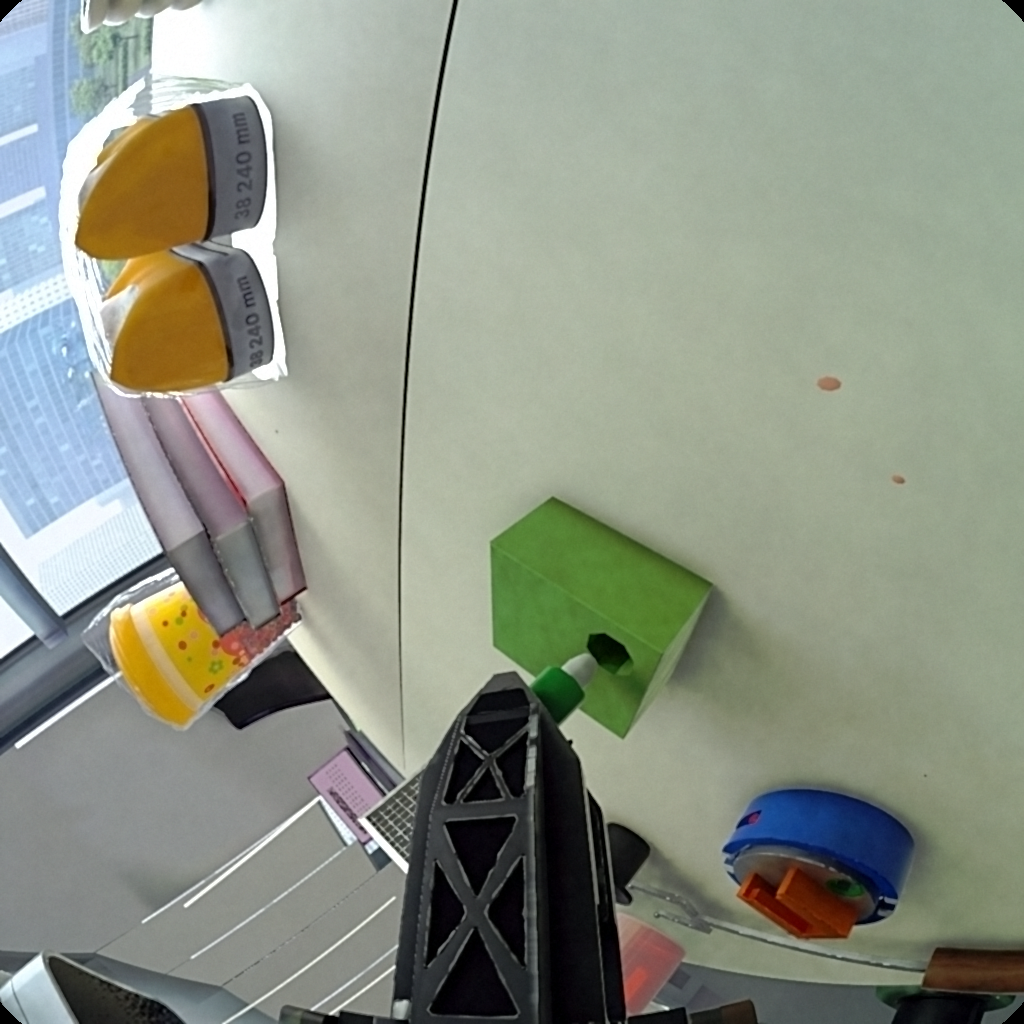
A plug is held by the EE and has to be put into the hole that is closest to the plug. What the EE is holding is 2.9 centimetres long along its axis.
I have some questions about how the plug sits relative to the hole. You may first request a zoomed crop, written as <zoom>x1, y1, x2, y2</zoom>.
<zoom>510, 590, 660, 740</zoom>
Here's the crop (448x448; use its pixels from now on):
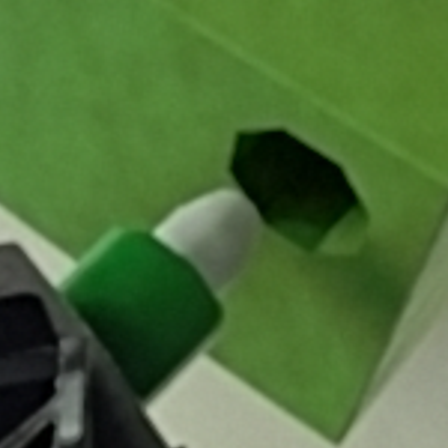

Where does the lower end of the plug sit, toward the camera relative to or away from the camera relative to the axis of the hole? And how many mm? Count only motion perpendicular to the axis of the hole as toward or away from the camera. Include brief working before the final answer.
Leading end at (240, 210), hole at (297, 194)
Gap along the axis ≈ 3.0 mm
Pushed straight in, it lands at (261, 187)
Its miss has a component of 18.9 px away from the camera
Scale that way ≈ 6.62 px/mm
Offset = 18.9 / 6.62 = 2.9 mm
=> away, 2.9 mm

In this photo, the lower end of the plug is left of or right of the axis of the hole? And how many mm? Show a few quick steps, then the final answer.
Leading end at (240, 210), hole at (297, 194)
Gap along the axis ≈ 3.0 mm
Pushed straight in, it lands at (261, 187)
Its miss has a component of 30.8 px left
Scale that way ≈ 12.2 px/mm
Offset = 30.8 / 12.2 = 2.5 mm
=> left, 2.5 mm

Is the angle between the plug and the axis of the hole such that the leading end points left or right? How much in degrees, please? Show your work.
Leading end at (240, 210)
10 mm back along its center line: (160, 290)
If it were straight, that would be at (164, 291)
The difference has a component of 3.7 px left
At about 12.79 px/mm, that's 3.7 / 12.79 = 0.3 mm
Its back end leans asin(0.3 / 10) = 2° that way, so its leading end points right
=> right, 2°

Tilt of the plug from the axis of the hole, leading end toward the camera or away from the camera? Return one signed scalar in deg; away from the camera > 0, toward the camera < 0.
-2
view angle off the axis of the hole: 57°
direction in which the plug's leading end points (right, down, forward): [0.70, -0.47, 0.54]
